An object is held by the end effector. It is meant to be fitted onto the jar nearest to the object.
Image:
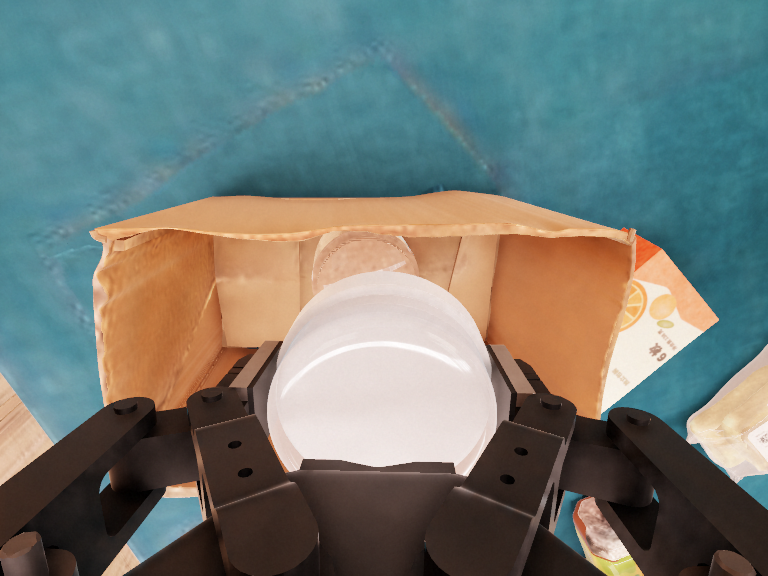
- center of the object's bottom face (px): (384,366)
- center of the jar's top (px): (368,290)
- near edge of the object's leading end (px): (365,272)
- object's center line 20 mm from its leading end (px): (382,397)
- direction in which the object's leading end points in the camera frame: [0.03, -0.33, 0.94]
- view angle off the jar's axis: 21°
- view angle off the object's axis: 29°
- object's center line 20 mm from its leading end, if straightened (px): (391,399)
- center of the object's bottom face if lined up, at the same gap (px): (390,395)
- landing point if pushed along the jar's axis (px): (364,270)

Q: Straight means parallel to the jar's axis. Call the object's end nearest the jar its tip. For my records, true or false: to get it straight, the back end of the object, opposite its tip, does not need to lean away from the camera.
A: False

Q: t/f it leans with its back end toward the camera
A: true

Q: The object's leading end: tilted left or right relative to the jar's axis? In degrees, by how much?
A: right, 8°

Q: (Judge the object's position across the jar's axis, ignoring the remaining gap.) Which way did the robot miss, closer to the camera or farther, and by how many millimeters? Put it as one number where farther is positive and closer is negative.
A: -13 mm

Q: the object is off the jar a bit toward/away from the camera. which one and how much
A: toward, 13 mm
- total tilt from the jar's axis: 8°
